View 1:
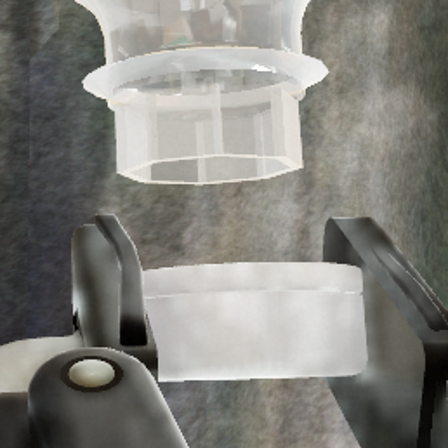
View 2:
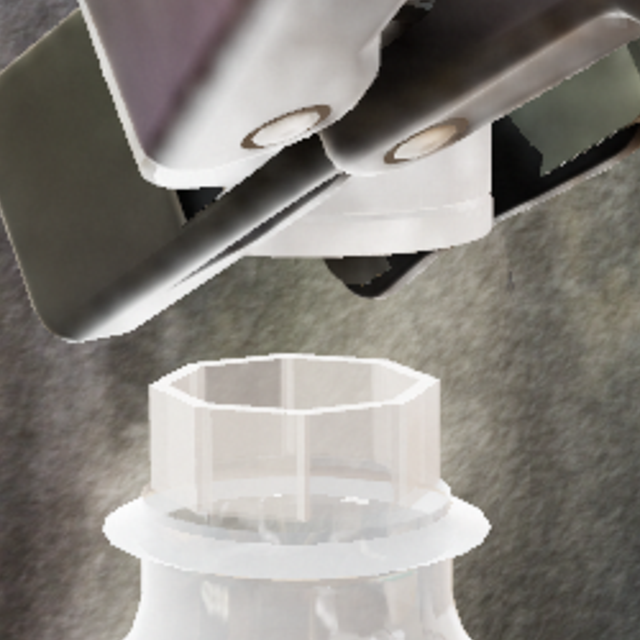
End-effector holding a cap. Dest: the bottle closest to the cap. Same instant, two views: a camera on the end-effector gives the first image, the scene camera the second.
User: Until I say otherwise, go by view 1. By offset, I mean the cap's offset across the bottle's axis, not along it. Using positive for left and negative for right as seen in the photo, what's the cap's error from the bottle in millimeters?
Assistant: -3 mm

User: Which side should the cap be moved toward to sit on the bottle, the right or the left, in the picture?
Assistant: left

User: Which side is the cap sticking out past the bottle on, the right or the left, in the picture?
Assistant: right

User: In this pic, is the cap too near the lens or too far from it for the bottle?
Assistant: Too near

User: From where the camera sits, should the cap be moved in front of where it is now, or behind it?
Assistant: behind

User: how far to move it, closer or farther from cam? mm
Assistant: farther, 4 mm
